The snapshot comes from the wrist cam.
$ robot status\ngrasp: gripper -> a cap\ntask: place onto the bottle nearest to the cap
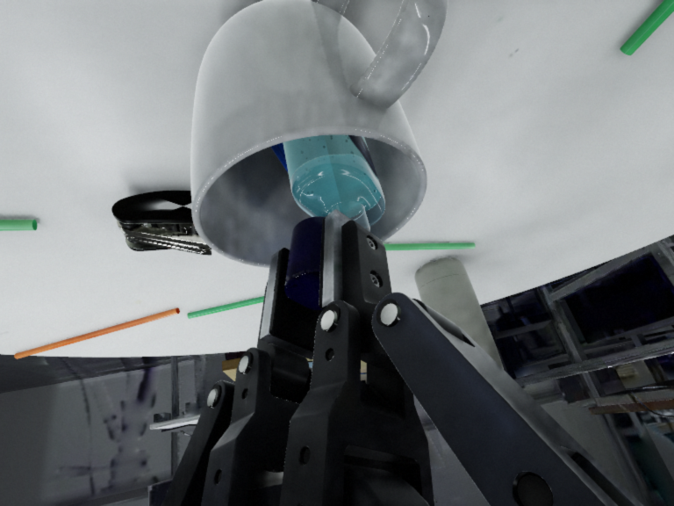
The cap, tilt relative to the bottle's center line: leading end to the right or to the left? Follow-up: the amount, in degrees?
9° right

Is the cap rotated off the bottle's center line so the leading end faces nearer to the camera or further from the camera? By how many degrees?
17° further

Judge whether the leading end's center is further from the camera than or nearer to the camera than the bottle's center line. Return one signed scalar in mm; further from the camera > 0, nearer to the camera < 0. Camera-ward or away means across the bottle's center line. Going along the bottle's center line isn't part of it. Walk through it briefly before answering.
Leading end at x=320, y=237, bottle at x=345, y=213
Gap along the axis ≈ 9.5 mm
Pushed straight on, it lands at x=316, y=216
Its miss has a component of 2.8 px nearer to the camera
Scale that way ≈ 1.32 px/mm
Offset = 2.8 / 1.32 = 2.1 mm
Final answer: -2.1
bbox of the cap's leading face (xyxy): [291, 215, 349, 256]
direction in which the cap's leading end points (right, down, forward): [0.00, -0.75, 0.67]
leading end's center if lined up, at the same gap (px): x=350, y=233
